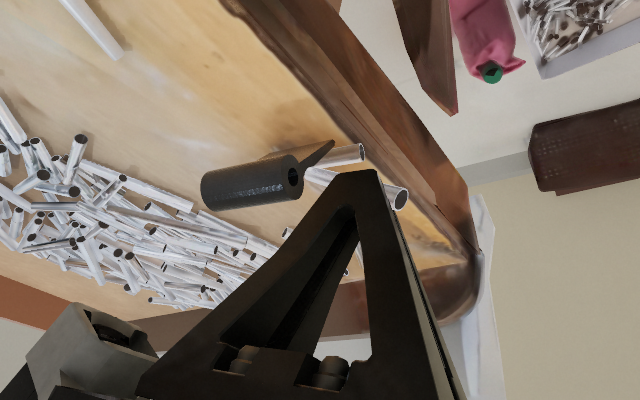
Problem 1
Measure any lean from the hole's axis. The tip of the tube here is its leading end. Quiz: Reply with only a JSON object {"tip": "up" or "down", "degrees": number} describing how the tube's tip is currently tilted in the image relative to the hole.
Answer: {"tip": "up", "degrees": 19}

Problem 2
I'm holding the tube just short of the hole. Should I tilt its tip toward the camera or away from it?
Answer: Toward the camera.

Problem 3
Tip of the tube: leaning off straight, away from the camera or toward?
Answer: Away

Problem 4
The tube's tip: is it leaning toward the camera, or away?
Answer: away
